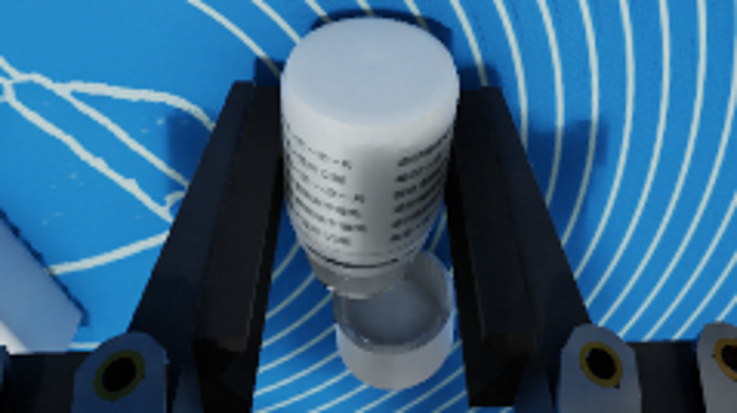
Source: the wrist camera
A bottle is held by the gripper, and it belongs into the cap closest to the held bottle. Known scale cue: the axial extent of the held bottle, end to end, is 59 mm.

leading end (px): (360, 250)
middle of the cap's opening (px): (393, 292)
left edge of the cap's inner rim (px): (340, 299)
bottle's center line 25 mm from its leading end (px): (365, 178)
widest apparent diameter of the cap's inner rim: 106 px
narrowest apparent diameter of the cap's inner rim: 96 px
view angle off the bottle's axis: 36 deg
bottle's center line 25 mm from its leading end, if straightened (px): (354, 172)
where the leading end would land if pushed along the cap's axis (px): (365, 301)

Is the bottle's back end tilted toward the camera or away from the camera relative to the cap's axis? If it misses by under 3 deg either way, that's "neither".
toward

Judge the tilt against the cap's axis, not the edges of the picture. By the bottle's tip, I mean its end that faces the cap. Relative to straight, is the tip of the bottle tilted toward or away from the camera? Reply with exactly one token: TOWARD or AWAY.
AWAY

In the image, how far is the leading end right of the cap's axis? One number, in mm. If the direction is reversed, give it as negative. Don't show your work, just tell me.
-7.5

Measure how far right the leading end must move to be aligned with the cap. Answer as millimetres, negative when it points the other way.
7.5

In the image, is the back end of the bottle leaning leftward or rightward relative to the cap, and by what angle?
Rightward, 5°
